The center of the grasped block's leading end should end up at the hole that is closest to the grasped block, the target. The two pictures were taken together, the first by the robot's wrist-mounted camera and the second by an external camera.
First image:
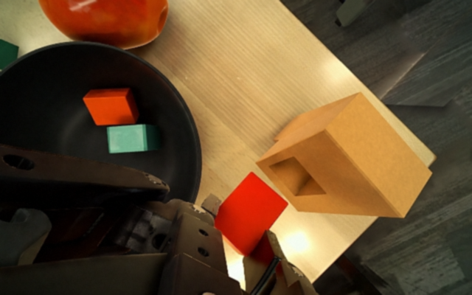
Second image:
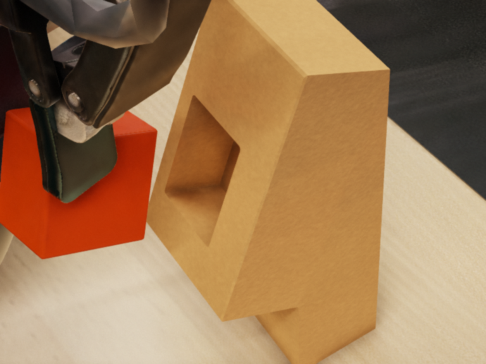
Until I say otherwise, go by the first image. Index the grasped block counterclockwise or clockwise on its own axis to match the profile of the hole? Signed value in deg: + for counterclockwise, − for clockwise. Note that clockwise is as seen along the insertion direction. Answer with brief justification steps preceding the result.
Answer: Across its leading end, its midline runs from (247, 178) to (280, 208)
Matched to the hole, that would run from (248, 177) to (278, 208)
So it's rolled about 13° counterclockwise
Answer: -13
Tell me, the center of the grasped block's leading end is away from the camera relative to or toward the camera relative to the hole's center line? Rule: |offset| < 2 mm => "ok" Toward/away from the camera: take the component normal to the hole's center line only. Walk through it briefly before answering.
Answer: The first image: leading end at (263, 193), hole at (294, 178)
The second image: leading end at (127, 168), hole at (200, 171)
Let g be the gap along the axis, d the offset away from the first image's camera, and s the offset to the right in the first image
s ≈ -7.6 mm
In the first image it looks 19.7 mm out along the axis: 0.91 g + 0.42 d + 0.01 s = 19.7
In the second image it looks -3.6 mm across the axis (down is positive): 0.91 d + 0.42 s = -3.6
Solving: g = 21.9 mm, d = -0.4 mm
Answer: ok
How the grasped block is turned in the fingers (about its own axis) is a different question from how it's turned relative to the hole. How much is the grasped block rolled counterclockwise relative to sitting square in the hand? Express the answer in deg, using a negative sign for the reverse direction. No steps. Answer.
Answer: 7
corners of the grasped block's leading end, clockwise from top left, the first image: (251, 170), (289, 203), (273, 211), (243, 185)
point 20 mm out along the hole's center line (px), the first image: (274, 199)
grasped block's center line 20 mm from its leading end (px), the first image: (243, 217)
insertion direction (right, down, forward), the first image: [0.70, -0.62, 0.34]
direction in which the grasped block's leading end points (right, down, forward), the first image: [0.66, -0.67, 0.35]
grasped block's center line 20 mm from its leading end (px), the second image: (70, 177)
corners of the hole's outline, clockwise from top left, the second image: (193, 93), (241, 148), (208, 248), (164, 192)
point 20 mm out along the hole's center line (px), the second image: (145, 177)
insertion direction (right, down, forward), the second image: [0.82, -0.10, 0.56]
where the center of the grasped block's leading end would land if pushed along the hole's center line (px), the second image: (187, 161)
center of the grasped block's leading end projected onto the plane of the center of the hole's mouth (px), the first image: (285, 170)
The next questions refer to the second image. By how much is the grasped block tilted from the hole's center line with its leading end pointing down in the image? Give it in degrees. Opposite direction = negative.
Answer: -2
